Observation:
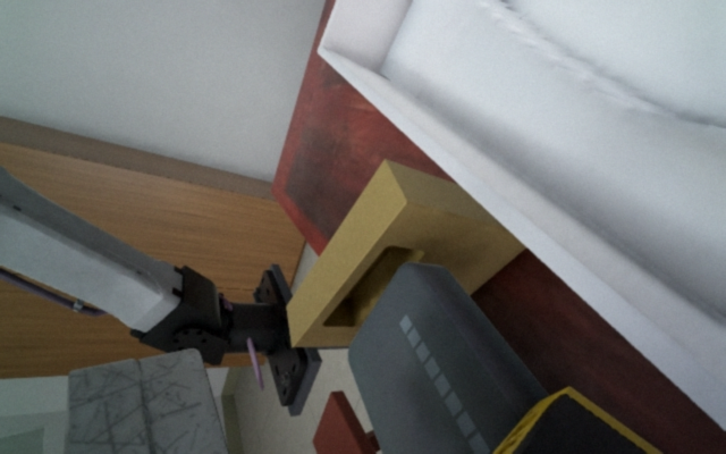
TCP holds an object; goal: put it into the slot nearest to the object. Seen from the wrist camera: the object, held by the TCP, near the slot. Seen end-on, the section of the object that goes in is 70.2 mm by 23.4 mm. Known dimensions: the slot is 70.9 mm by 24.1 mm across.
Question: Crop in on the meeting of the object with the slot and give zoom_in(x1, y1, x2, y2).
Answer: zoom_in(220, 114, 560, 454)
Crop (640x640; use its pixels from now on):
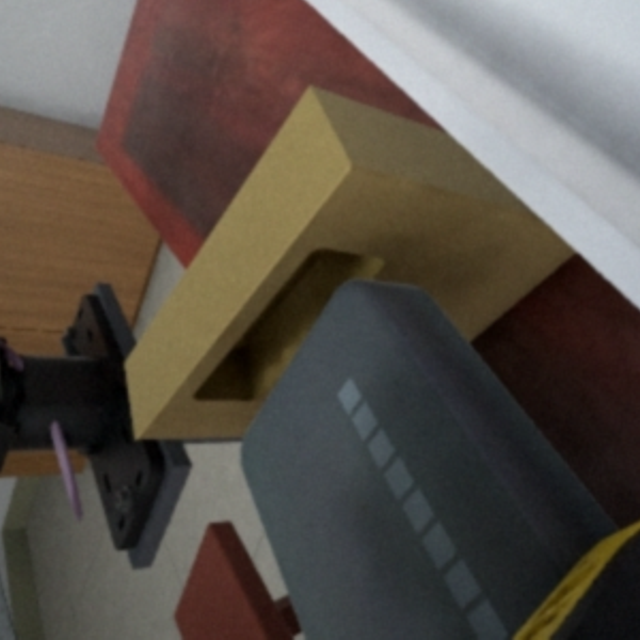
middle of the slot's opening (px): (281, 335)
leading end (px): (318, 365)
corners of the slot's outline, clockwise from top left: (315, 246), (389, 259), (256, 400), (189, 400)
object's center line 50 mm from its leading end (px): (416, 544)
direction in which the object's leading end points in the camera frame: [-0.36, -0.59, 0.72]
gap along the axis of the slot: 10.8 mm
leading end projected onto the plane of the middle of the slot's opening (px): (306, 331)
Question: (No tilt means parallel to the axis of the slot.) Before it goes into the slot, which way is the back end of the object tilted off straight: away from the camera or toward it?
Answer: The back end is tilted 7° toward the camera.
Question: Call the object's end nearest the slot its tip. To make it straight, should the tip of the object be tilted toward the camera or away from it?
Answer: The tip should be tilted 7° toward the camera.
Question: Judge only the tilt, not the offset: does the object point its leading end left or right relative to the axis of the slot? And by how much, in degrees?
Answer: left, 8°
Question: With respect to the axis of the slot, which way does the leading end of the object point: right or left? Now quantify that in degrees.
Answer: left, 8°
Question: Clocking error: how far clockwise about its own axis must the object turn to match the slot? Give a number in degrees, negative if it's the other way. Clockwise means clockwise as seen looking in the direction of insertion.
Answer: 1
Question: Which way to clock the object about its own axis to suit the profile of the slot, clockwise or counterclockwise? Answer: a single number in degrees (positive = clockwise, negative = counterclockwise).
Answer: 1
